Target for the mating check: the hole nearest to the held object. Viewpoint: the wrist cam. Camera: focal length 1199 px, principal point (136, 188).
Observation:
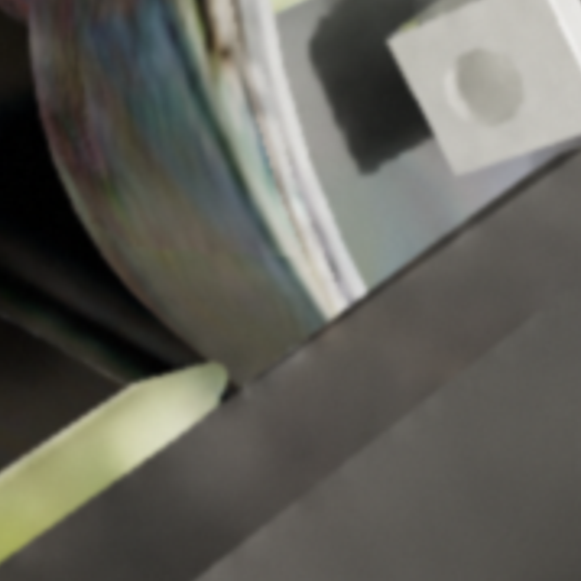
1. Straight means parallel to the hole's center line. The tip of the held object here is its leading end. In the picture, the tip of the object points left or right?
right
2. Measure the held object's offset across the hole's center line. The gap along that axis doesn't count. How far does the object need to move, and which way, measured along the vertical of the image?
3.9 mm toward the top
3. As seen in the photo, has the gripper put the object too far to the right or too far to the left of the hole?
It has put it too far to the right.
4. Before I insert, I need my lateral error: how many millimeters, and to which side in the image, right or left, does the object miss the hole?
1.6 mm, right
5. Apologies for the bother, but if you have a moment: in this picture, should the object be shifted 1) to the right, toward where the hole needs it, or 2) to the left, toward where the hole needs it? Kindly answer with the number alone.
2
